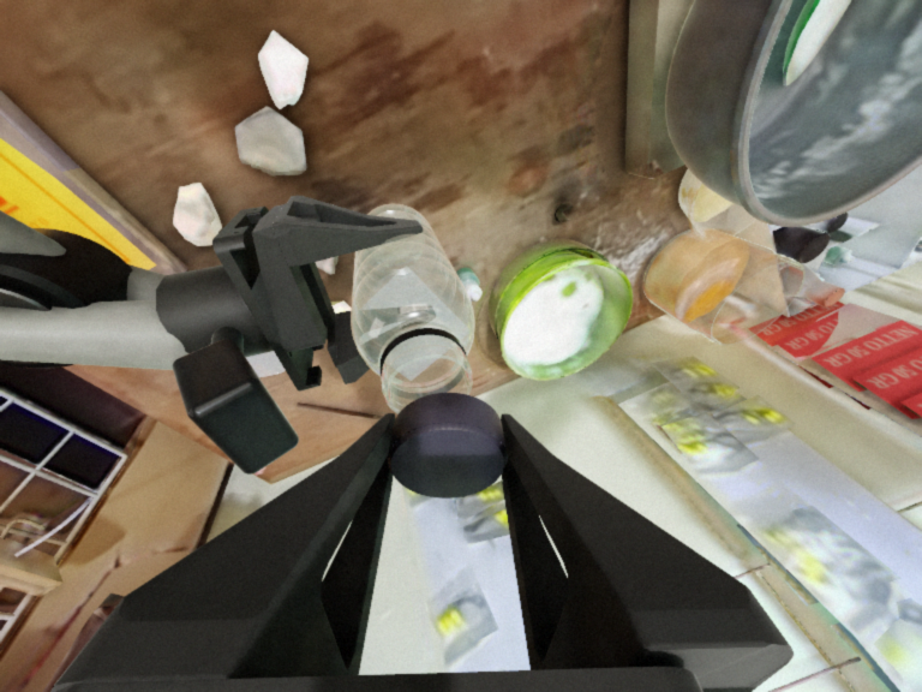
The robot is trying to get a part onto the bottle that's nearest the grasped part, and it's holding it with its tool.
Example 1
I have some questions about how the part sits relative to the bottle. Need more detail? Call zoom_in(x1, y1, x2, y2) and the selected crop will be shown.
zoom_in(360, 340, 580, 560)
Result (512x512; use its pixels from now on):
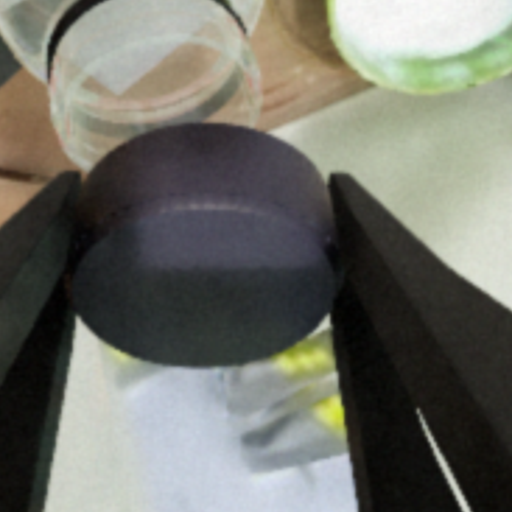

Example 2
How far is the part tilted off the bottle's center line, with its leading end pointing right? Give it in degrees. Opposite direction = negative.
11.2

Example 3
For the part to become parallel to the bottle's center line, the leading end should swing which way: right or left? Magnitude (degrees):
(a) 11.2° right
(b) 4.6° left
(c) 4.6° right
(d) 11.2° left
d

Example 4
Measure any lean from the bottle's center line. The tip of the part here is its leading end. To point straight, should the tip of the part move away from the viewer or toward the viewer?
toward
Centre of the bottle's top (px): (162, 116)
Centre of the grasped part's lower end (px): (204, 215)
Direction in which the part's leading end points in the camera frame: [-0.03, -0.57, 0.82]
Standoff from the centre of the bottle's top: 23 mm
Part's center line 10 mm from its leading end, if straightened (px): (219, 272)
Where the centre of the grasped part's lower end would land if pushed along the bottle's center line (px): (179, 112)
